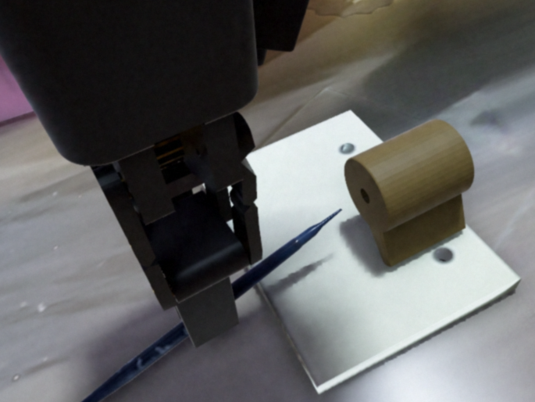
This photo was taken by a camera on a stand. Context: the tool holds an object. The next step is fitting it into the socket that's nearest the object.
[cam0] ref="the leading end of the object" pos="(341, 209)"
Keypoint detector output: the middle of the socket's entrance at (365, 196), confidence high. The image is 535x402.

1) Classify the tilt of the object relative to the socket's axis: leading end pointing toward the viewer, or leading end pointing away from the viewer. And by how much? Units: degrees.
toward, 7°
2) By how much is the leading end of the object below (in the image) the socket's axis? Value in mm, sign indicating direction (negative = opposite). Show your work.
Leading end at (341, 209), socket at (365, 196)
Gap along the axis ≈ 10.8 mm
Pushed straight in, it lands at (361, 199)
Its miss has a component of 1.5 px toward the bottom of the picture
Scale that way ≈ 2.14 px/mm
Offset = 1.5 / 2.14 = 0.7 mm
Answer: 0.7
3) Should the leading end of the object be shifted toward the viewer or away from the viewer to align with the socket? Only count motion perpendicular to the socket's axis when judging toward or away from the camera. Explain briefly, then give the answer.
Leading end at (341, 209), socket at (365, 196)
Gap along the axis ≈ 10.8 mm
Pushed straight in, it lands at (361, 199)
Its miss has a component of 5.2 px away from the viewer
Scale that way ≈ 0.76 px/mm
Offset = 5.2 / 0.76 = 6.8 mm
Answer: toward
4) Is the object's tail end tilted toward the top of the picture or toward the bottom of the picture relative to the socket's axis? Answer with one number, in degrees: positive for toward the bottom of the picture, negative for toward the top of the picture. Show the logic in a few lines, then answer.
Leading end at (341, 209)
50 mm back along its center line: (256, 274)
If it were straight, that would be at (245, 255)
The difference has a component of 21.4 px toward the bottom of the picture
At about 2.18 px/mm, that's 21.4 / 2.18 = 9.8 mm
Its tail end leans asin(9.8 / 50) = 11° that way, so its leading end points toward the top of the picture
Answer: 11
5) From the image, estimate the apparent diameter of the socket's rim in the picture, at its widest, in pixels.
16 px
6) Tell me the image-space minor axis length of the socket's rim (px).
6 px
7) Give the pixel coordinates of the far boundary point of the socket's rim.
(362, 197)
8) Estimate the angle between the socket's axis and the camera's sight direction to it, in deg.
69°
